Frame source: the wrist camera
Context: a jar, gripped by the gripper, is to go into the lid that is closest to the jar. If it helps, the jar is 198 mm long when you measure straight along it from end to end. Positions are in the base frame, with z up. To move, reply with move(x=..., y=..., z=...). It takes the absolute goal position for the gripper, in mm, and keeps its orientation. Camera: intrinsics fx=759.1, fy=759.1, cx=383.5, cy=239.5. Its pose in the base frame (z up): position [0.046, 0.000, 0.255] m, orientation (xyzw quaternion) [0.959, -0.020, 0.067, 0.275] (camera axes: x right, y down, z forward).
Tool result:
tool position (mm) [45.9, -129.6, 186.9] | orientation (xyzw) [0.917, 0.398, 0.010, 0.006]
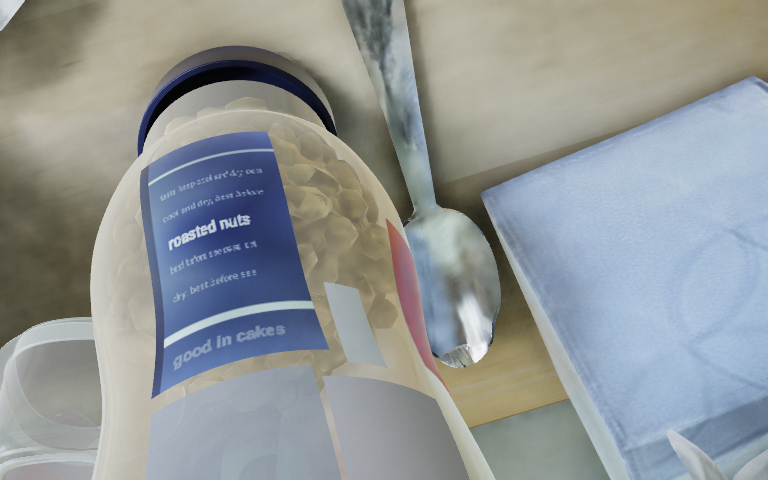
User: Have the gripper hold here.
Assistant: move(x=45.9, y=-129.6, z=186.9)
